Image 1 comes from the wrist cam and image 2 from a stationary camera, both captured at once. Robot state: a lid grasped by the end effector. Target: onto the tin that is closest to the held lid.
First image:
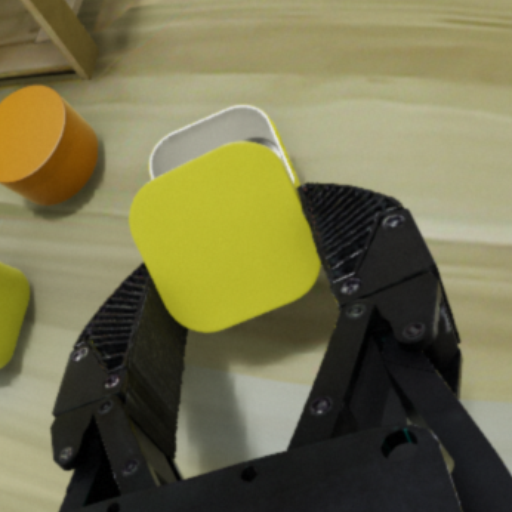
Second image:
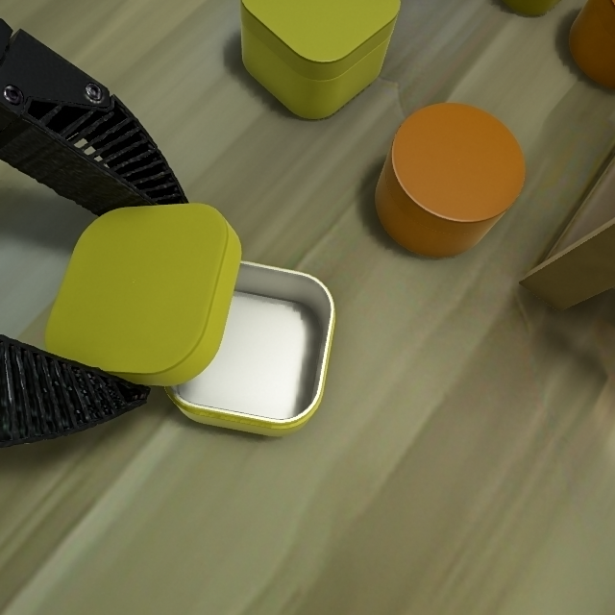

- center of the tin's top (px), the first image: [218, 173]
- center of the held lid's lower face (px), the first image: [228, 235]
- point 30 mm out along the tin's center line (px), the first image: [194, 139]
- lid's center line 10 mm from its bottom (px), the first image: [222, 239]
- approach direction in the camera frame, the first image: [0.26, 0.28, 0.93]
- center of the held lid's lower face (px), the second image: [153, 299]
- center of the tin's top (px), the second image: [251, 337]
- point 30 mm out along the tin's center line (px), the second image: [250, 309]
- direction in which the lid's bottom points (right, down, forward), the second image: [0.32, 0.43, 0.84]
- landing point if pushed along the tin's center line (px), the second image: [160, 313]
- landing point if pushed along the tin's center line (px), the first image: [238, 246]
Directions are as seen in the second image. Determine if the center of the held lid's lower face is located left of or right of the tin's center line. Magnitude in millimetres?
26.8 mm left
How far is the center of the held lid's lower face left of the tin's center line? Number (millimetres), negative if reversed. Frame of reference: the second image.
26.8
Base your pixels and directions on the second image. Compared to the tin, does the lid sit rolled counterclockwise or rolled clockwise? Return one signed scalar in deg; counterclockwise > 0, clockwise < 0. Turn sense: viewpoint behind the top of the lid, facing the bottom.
1
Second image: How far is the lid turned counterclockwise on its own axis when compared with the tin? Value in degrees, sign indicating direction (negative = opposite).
1
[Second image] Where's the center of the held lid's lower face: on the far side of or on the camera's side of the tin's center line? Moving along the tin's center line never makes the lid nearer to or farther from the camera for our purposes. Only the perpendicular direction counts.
far side
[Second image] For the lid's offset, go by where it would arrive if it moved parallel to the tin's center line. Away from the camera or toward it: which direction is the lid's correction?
Toward the camera.
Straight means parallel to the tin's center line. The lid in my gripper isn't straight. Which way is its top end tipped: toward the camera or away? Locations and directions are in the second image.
Away from the camera.
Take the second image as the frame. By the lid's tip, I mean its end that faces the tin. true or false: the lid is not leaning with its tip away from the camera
true
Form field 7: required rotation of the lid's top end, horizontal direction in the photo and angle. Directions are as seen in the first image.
Left, 4°
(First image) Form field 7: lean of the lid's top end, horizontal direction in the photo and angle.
Right, 4°
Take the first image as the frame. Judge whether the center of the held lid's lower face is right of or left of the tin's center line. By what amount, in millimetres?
7.9 mm right
